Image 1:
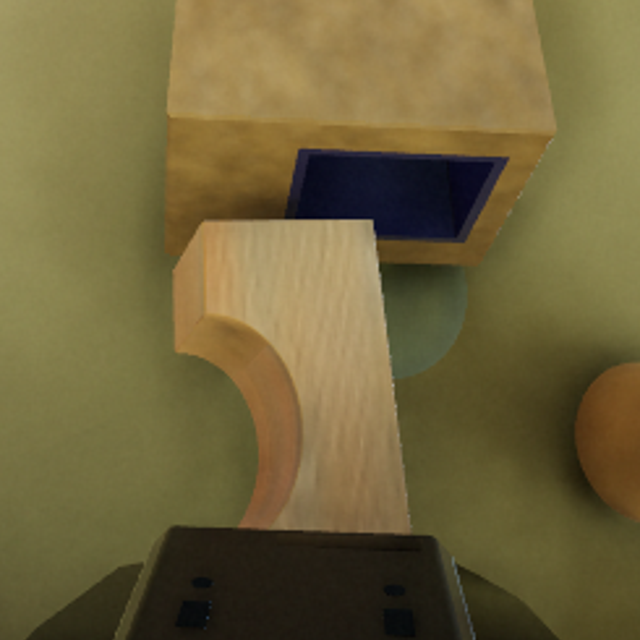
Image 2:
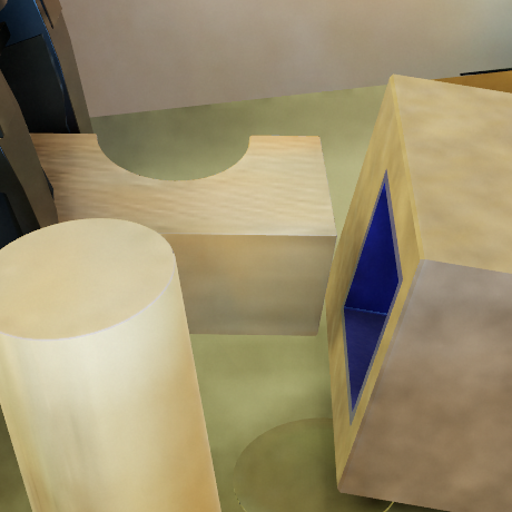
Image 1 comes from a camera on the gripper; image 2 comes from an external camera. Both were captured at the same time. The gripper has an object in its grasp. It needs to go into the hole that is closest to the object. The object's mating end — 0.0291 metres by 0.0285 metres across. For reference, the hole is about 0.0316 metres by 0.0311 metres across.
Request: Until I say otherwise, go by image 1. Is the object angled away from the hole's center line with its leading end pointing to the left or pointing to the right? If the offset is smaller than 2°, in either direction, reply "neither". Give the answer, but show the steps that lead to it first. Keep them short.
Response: Leading end at (269, 244)
30 mm back along its center line: (282, 438)
If it were straight, that would be at (266, 434)
The difference has a component of 15.3 px to the right
At about 6.39 px/mm, that's 15.3 / 6.39 = 2.4 mm
Its tail end leans asin(2.4 / 30) = 5° that way, so its leading end points to the left
=> Left

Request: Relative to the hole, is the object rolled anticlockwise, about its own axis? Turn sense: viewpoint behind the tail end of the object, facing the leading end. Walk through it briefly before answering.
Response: Across its leading end, its midline runs from (186, 246) to (348, 243)
Matched to the hole, that would run from (185, 250) to (351, 239)
So it's rolled about 9° clockwise
=> No

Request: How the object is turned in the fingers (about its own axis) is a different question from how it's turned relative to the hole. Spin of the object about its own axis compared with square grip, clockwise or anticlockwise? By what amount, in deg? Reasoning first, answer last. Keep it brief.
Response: Across its leading end, its midline runs from (186, 246) to (348, 243)
Square in the fingers, that would run from (185, 252) to (351, 237)
So it's rolled about 16° clockwise
=> 16° clockwise

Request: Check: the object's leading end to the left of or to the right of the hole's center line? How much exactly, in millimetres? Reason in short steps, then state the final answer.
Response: Leading end at (269, 244), hole at (388, 199)
Gap along the axis ≈ 8.1 mm
Pushed straight in, it lands at (269, 201)
Its miss has a component of 118.3 px to the left
Scale that way ≈ 5.58 px/mm
Offset = 118.3 / 5.58 = 21.2 mm
=> 21.2 mm left

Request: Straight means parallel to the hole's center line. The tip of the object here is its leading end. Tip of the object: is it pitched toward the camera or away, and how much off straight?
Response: Toward, 8°

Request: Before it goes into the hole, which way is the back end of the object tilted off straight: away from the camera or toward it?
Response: The back end is tilted 8° away from the camera.
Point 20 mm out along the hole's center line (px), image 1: (395, 313)
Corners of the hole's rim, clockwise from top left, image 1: (309, 154), (495, 162), (456, 238), (291, 232)
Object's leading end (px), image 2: (318, 236)
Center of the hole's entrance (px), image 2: (368, 296)
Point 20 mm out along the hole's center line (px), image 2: (263, 278)
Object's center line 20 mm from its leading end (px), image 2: (219, 235)
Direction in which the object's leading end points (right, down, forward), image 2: [1.00, 0.01, -0.03]
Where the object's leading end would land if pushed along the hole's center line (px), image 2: (358, 242)
